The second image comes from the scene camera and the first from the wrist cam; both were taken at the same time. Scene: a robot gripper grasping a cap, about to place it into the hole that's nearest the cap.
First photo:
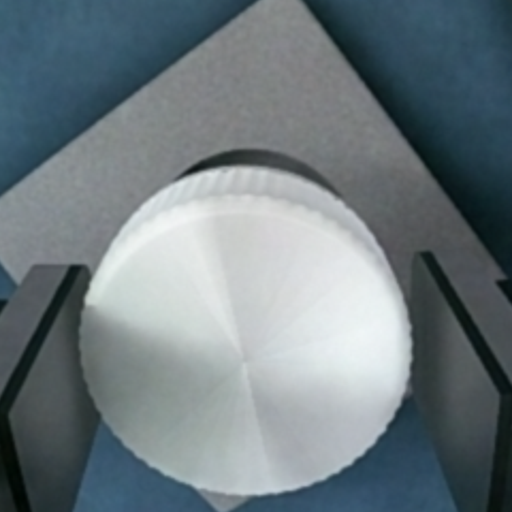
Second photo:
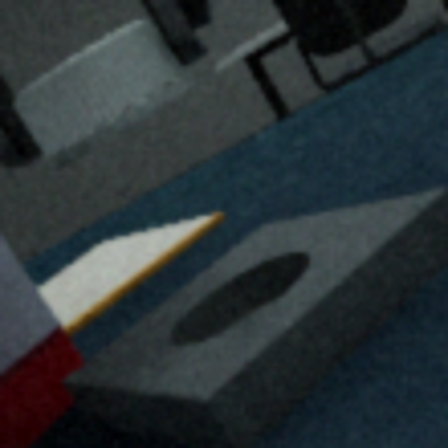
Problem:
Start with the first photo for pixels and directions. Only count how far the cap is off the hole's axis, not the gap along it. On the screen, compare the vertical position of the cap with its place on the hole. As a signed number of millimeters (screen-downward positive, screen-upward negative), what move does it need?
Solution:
+7.3 mm
